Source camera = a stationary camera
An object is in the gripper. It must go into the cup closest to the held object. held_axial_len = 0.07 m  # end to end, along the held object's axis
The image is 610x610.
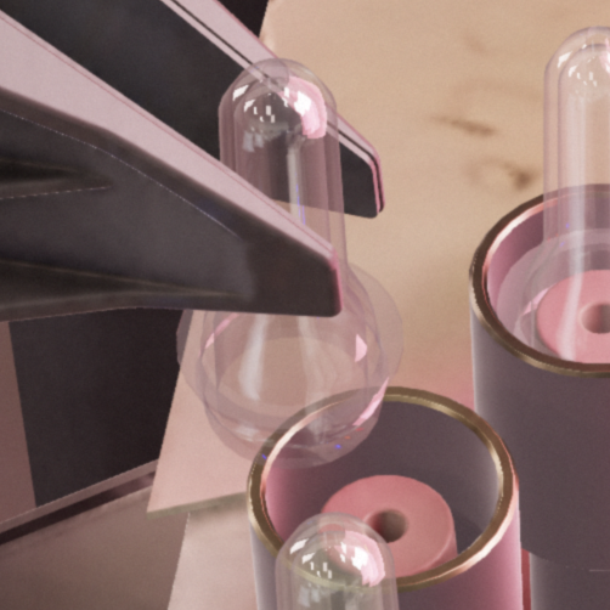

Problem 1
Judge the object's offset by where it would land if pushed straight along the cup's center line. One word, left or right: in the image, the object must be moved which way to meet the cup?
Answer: right

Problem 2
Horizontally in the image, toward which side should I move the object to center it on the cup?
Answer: The right.

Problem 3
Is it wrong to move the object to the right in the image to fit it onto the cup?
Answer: No

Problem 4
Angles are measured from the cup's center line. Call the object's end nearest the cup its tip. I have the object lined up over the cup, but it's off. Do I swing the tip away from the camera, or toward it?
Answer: Toward the camera.

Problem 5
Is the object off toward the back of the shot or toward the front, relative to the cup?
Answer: Toward the back

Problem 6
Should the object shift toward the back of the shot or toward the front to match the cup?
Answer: Toward the front

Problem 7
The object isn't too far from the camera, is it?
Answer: Yes, it is.
